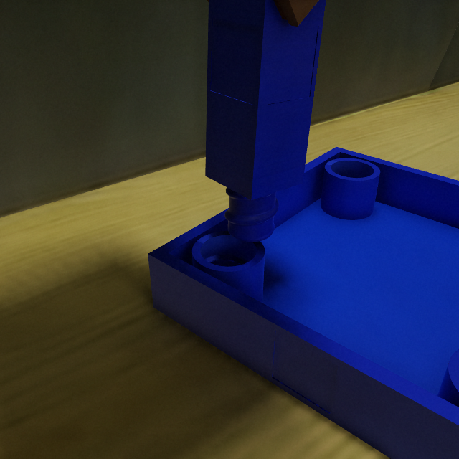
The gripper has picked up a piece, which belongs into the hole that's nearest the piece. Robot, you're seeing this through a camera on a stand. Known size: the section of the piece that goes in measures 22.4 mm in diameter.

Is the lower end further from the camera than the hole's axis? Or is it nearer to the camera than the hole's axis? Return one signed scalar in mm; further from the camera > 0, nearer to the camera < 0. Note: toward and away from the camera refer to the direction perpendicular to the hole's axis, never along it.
11
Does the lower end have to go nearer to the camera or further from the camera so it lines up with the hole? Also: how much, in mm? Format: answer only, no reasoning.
11 mm nearer
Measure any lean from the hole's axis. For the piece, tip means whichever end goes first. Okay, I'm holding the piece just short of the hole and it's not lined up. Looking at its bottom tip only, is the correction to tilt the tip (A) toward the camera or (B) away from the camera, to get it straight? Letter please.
B
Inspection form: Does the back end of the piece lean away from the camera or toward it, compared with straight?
The back end leans 3° away from the camera.
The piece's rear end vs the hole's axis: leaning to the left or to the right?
right
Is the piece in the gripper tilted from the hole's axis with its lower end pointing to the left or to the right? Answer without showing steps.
left
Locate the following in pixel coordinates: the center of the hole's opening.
(228, 249)
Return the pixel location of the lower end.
(250, 231)
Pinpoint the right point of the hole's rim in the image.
(257, 250)
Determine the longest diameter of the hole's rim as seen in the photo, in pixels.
56
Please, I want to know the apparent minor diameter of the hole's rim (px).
32
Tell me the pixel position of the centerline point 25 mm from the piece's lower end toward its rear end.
(254, 179)
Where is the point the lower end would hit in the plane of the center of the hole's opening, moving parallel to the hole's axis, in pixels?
(250, 236)
